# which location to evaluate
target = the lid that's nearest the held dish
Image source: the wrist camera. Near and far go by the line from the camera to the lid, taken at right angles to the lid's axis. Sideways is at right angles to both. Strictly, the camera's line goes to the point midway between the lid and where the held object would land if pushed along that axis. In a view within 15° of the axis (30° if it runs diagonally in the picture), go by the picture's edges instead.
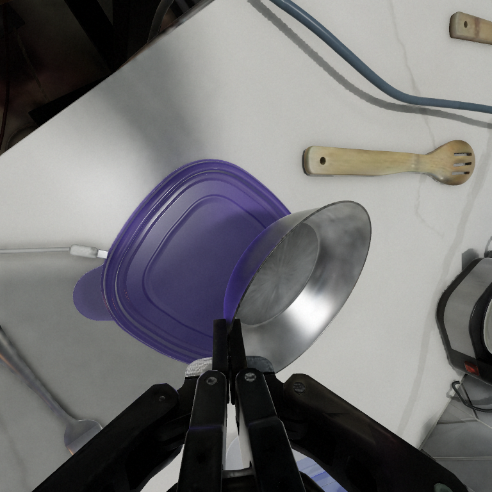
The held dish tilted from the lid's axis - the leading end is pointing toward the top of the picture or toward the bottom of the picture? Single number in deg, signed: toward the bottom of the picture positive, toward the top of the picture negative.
-9
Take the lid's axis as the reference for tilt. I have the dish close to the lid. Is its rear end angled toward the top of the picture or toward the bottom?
Bottom
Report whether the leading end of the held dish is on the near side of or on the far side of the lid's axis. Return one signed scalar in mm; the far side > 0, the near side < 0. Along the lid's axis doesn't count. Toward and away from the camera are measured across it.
13
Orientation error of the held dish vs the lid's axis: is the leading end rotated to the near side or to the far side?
Near side
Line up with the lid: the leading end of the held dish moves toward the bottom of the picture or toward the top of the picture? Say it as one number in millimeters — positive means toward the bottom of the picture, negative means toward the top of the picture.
18
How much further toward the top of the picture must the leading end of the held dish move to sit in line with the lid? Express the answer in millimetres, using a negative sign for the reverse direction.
-18
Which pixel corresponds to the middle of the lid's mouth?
(224, 272)
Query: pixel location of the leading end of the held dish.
(277, 274)
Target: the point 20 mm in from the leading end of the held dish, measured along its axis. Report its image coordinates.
(299, 290)
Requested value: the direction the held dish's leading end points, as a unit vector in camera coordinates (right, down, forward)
[-0.63, -0.45, 0.63]
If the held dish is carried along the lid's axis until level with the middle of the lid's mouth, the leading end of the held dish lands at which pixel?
(245, 260)
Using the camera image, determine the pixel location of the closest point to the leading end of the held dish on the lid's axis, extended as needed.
(252, 290)
